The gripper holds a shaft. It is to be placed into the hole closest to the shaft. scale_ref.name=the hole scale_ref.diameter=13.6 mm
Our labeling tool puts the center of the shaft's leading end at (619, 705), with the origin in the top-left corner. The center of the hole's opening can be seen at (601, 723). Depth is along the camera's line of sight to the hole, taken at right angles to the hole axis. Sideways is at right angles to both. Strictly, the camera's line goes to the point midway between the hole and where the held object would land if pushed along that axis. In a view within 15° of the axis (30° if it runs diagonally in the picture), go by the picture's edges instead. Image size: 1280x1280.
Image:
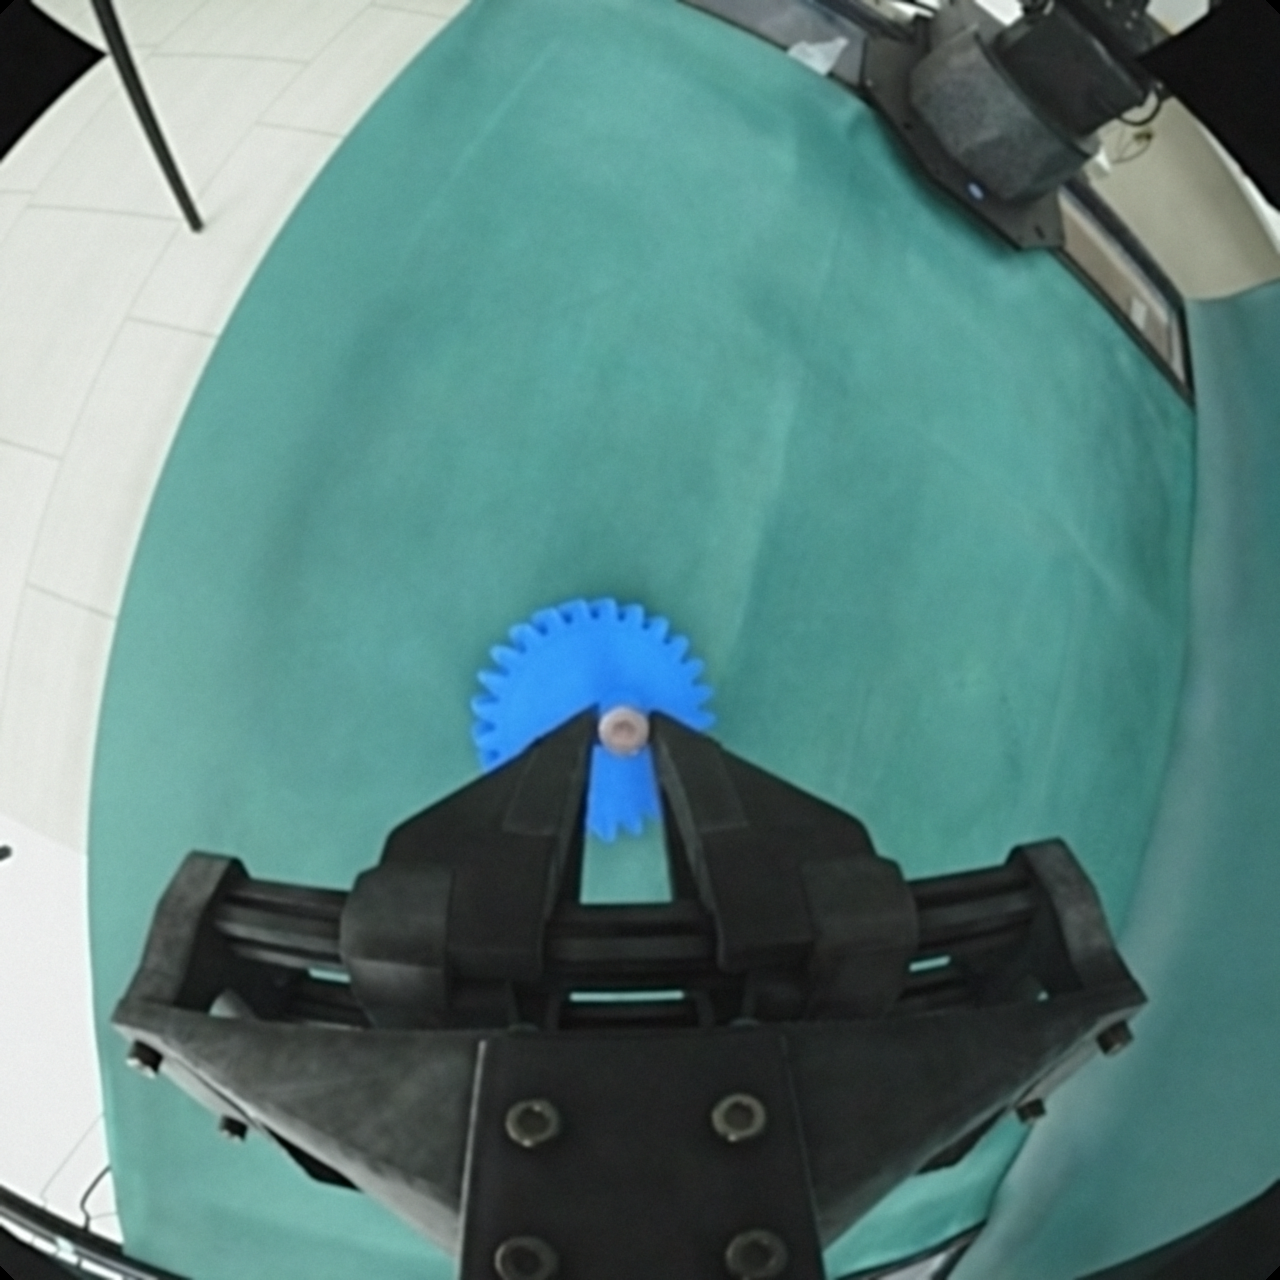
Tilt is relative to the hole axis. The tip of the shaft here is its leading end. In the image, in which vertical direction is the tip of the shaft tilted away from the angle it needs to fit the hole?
Up
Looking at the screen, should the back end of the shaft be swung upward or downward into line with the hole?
upward
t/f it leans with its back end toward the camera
true
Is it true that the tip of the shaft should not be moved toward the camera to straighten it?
No
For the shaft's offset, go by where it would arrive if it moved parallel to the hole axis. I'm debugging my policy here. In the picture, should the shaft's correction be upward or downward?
Downward
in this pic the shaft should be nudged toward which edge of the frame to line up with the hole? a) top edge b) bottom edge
b
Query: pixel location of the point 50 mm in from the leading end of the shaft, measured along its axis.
(624, 731)
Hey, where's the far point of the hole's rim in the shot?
(619, 731)
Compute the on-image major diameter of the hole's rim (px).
42 px
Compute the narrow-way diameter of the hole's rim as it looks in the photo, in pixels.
40 px
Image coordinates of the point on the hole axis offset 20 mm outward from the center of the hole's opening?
(618, 732)
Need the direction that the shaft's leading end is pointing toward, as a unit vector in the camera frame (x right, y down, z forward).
[-0.06, -0.02, 1.00]
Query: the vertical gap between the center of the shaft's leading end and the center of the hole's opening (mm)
8 mm
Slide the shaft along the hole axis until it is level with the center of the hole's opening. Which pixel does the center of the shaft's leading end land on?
(611, 702)
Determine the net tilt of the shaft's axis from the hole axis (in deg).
15°
